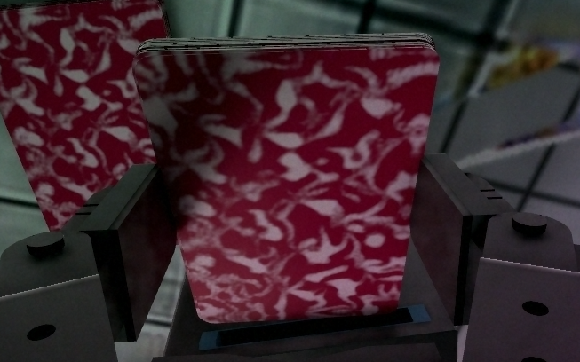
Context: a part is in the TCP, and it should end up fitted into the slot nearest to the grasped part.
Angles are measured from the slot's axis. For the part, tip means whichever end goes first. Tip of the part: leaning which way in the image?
Left

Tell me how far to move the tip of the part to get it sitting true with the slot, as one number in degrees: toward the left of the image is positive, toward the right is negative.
-5°

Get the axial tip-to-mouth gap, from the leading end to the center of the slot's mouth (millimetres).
6.4

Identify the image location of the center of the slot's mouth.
(313, 326)

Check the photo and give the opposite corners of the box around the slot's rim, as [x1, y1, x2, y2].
[215, 309, 413, 345]

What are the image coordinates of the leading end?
(298, 312)

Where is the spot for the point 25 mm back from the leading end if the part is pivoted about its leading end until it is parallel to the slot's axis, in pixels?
(285, 245)

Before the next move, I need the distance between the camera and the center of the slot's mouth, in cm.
16.6 cm

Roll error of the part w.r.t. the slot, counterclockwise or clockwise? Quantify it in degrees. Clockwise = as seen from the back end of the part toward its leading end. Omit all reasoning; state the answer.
0°

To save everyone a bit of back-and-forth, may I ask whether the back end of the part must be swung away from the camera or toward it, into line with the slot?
Away

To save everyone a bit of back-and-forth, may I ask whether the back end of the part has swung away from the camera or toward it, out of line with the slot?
Toward
